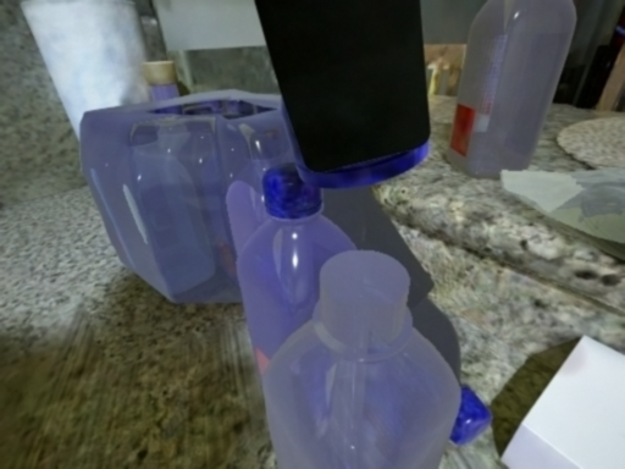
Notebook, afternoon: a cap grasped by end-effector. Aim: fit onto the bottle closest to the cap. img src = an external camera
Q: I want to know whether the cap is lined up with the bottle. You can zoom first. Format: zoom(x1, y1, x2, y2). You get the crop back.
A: zoom(260, 80, 500, 320)
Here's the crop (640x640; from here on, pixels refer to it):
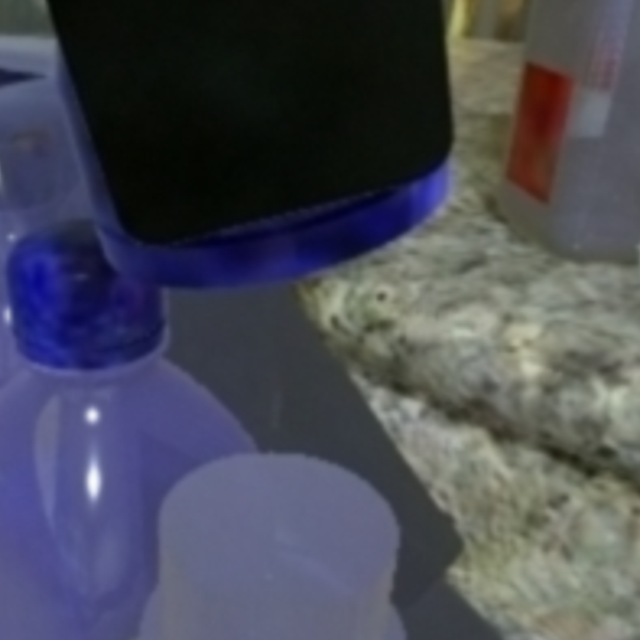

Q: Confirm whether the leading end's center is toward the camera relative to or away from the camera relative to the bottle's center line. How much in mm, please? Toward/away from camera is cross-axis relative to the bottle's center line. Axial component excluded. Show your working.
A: Leading end at (269, 206), bottle at (276, 519)
Gap along the axis ≈ 34.5 mm
Pushed straight on, it lands at (257, 511)
Its miss has a component of 7.3 px away from the camera
Scale that way ≈ 5.75 px/mm
Offset = 7.3 / 5.75 = 1.3 mm
Final answer: away, 1.3 mm

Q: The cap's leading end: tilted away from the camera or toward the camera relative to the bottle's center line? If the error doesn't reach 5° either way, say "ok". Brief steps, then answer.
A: If it were straight, the cap would be seen about 72° from end-on
It's seen about 69° from end-on
Its back end leans 72 - 69 = 3° toward the camera, so its leading end points away from the camera
Final answer: ok

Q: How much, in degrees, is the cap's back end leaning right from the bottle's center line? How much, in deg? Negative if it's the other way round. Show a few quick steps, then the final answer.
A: Leading end at (269, 206)
10 mm back along its center line: (248, 93)
If it were straight, that would be at (274, 88)
The difference has a component of 25.6 px left
At about 12.12 px/mm, that's 25.6 / 12.12 = 2.1 mm
Its back end leans asin(2.1 / 10) = 12° that way, so its leading end points right
Final answer: -12
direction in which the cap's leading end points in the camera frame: [0.26, 0.81, 0.52]
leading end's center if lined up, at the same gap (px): (293, 211)
